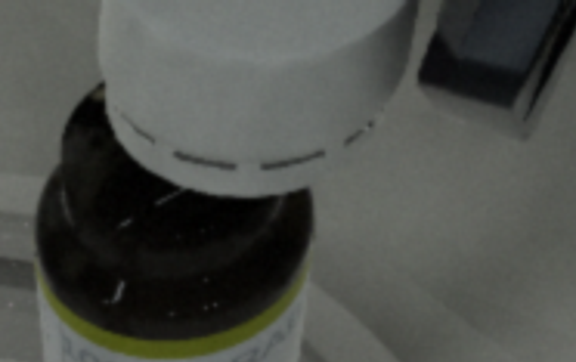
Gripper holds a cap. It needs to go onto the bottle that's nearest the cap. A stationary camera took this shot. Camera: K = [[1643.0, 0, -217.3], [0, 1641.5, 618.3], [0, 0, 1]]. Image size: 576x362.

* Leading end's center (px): (243, 94)
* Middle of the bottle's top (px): (172, 142)
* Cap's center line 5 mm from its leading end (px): (251, 43)
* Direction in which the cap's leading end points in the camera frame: [0.14, 0.47, 0.87]
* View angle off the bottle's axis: 42°
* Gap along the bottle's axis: 8.9 mm
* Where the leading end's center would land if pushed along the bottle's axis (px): (238, 173)

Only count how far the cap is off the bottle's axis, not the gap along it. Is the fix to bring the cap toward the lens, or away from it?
Away from the lens, 3.5 mm.

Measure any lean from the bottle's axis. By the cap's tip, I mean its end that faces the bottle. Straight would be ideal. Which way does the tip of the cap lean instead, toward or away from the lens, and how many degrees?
Toward the lens, 2°

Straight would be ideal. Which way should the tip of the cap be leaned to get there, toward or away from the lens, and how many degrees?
Away from the lens, 2°

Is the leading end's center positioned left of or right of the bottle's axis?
Right

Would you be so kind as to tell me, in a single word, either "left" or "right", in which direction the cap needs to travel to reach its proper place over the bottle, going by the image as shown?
left

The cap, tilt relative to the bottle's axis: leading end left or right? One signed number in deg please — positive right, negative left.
-3

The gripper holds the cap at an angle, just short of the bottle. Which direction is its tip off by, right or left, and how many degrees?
Left, 3 degrees
